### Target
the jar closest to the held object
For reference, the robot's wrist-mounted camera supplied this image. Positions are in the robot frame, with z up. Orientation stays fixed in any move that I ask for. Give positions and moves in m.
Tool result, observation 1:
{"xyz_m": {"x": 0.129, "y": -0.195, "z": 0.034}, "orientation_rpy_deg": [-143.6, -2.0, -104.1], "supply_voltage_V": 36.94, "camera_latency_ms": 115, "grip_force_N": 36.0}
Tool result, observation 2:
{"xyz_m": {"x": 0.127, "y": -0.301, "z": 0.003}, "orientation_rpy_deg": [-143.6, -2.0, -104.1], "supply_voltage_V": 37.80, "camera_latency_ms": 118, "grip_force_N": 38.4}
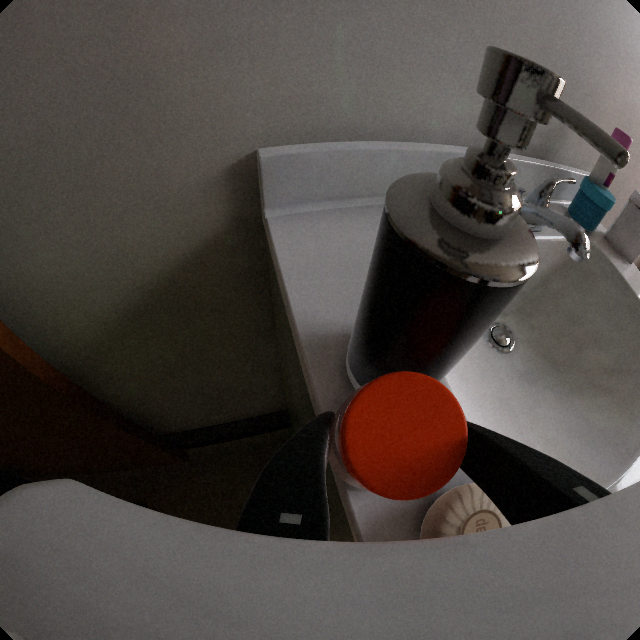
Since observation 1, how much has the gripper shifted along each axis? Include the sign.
{"x": -0.002, "y": -0.106, "z": -0.031}
